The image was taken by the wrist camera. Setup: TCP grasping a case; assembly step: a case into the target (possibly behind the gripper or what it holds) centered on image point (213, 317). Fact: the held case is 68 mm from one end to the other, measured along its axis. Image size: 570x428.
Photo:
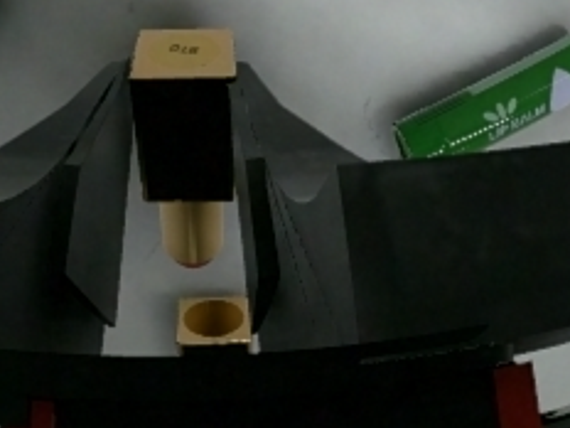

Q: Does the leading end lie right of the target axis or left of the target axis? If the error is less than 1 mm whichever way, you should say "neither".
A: left

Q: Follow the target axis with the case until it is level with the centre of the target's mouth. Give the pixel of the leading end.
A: (198, 323)

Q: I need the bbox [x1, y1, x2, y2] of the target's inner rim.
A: [183, 299, 244, 337]

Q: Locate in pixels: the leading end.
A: (193, 253)

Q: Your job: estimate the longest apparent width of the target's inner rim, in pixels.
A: 61 px

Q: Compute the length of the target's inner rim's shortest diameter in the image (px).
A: 37 px

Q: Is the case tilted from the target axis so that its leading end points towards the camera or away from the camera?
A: away

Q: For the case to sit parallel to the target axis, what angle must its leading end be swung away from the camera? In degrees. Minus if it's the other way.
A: -15

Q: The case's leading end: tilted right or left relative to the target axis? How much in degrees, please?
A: left, 1 degree
